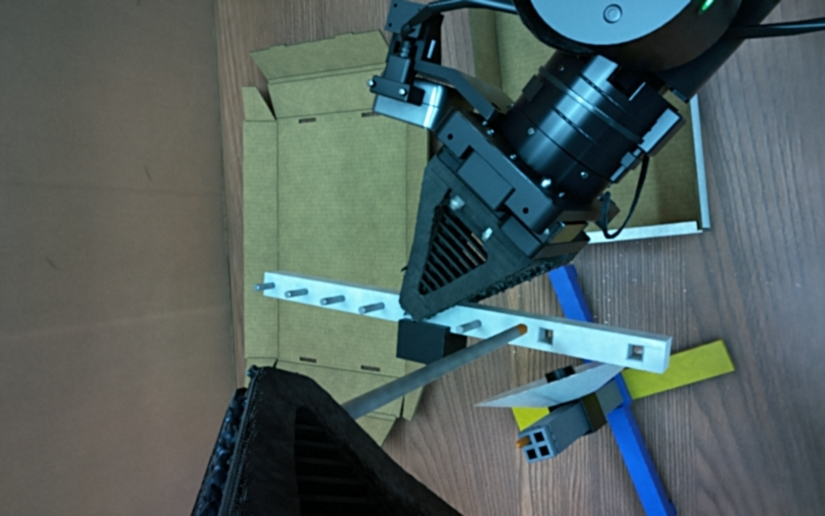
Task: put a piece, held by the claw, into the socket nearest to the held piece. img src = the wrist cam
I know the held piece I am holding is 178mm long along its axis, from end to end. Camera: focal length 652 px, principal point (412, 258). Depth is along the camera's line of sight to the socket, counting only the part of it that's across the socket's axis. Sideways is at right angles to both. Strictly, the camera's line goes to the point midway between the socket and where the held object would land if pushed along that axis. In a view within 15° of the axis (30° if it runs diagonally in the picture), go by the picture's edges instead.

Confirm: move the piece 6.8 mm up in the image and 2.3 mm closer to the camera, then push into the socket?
Not yet. That move goes the wrong way. Move the piece 6.8 mm down in the image and 2.3 mm closer to the camera. Then push it straight in.
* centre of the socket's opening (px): (545, 336)
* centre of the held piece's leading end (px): (525, 327)
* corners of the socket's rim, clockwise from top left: (539, 328), (552, 330), (551, 344), (538, 341)
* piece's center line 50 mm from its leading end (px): (481, 348)
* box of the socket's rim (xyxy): [538, 328, 552, 344]
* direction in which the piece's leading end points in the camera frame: [0.49, -0.07, 0.87]
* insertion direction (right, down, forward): [0.50, -0.04, 0.86]
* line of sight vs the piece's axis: 22°
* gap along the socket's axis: 12.6 mm
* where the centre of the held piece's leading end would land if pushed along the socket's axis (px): (534, 324)
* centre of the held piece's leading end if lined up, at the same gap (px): (535, 340)
